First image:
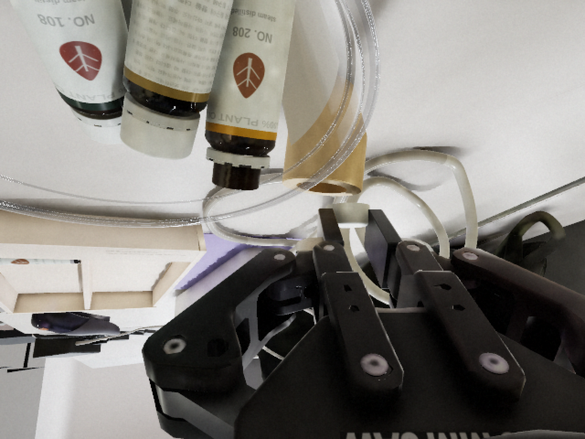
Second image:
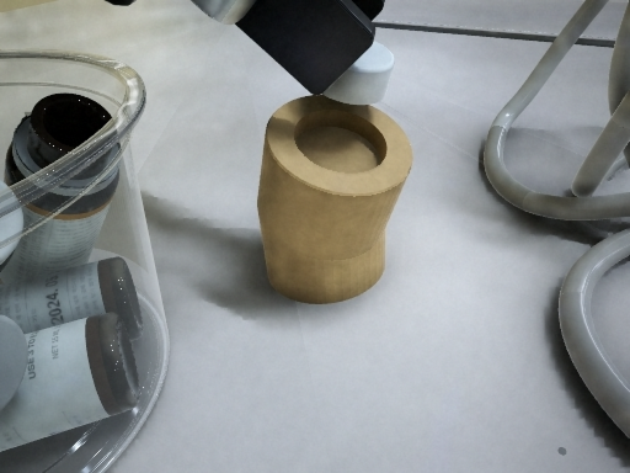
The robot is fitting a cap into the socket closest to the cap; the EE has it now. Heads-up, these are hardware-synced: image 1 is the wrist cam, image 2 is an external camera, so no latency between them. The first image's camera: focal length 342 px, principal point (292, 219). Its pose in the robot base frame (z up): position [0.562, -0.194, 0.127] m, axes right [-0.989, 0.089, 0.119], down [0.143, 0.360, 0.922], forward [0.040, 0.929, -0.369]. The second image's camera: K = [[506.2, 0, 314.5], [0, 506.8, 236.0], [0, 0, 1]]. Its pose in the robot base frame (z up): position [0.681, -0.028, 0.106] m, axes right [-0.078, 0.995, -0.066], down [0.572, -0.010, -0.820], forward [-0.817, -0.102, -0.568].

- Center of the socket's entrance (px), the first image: (321, 188)
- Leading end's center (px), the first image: (347, 206)
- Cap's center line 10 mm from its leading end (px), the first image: (348, 225)
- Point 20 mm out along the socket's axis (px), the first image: (317, 226)
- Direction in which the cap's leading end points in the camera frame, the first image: [0.00, -0.99, 0.12]
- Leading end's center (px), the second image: (348, 84)
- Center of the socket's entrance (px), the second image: (340, 139)
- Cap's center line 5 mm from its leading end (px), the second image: (351, 67)
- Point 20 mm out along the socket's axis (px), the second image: (357, 76)
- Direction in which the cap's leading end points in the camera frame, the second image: [-0.17, 0.71, 0.69]
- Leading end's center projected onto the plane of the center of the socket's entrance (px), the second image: (342, 108)
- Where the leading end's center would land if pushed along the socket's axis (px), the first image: (349, 190)
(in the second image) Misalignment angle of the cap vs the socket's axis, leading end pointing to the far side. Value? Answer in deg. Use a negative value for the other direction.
-6
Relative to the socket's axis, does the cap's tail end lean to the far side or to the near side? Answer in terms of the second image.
Far side
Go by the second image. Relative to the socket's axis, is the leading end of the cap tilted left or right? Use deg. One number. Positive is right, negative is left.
+1
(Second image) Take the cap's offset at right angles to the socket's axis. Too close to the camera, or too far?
Too far.
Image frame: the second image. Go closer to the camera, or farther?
Closer.
